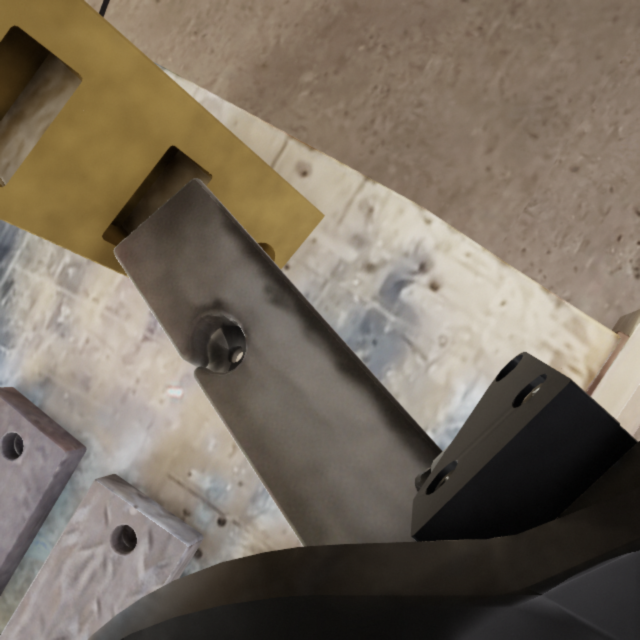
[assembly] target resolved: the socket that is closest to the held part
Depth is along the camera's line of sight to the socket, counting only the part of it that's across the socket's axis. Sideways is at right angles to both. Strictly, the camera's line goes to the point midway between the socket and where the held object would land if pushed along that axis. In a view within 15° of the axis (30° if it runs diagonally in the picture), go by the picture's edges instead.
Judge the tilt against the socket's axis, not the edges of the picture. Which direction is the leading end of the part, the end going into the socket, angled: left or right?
right
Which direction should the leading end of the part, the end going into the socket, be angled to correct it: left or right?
left
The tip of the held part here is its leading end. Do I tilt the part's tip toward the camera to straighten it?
No.
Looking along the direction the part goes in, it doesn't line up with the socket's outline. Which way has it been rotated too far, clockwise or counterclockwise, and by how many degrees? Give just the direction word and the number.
clockwise 8.6
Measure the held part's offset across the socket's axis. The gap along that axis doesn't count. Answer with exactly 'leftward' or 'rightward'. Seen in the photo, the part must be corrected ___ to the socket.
rightward
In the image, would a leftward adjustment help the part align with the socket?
No
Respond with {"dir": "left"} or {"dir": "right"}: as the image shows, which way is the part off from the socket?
{"dir": "left"}
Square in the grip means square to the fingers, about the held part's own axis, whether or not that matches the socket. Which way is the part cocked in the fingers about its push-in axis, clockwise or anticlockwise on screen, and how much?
clockwise, 8.6°
